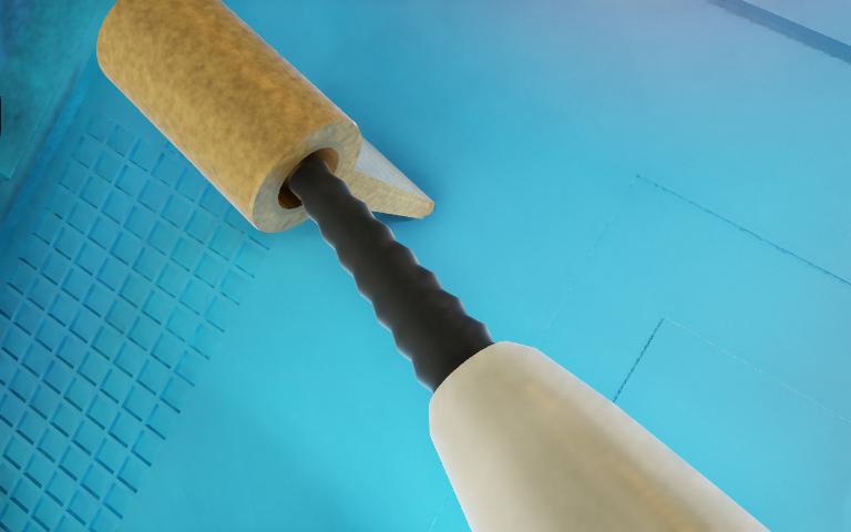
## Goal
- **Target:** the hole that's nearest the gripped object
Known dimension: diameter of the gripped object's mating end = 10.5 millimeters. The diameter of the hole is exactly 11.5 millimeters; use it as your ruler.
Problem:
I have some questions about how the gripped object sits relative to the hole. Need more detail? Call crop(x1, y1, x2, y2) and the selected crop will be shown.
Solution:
crop(200, 90, 490, 380)
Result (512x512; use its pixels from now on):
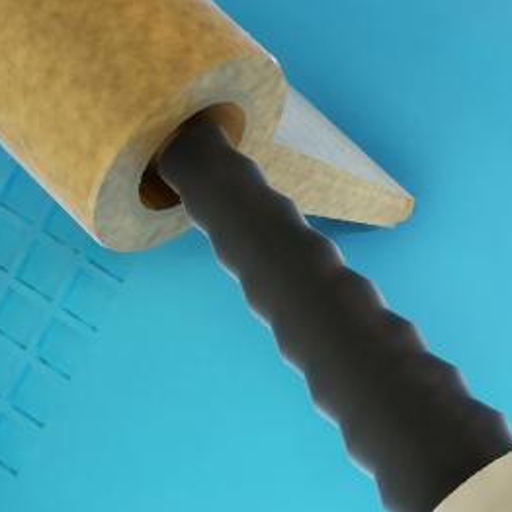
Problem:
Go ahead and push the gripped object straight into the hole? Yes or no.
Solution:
No. Tilt the gripped object's rear end 5.9 degrees up in the image and 6.4 degrees farther from the camera, pivoting on its leading end. Move the gripped object 2.9 mm farther from the camera. Then push it straight in.
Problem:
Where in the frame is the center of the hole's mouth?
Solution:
(193, 157)
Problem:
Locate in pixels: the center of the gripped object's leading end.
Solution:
(191, 152)
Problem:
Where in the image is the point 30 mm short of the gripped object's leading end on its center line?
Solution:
(411, 423)
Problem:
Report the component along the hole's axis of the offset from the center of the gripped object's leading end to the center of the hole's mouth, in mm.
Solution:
1.1 mm
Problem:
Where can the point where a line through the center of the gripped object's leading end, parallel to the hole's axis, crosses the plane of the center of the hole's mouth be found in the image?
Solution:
(182, 144)
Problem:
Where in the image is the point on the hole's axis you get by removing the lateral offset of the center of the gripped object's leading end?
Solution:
(202, 165)
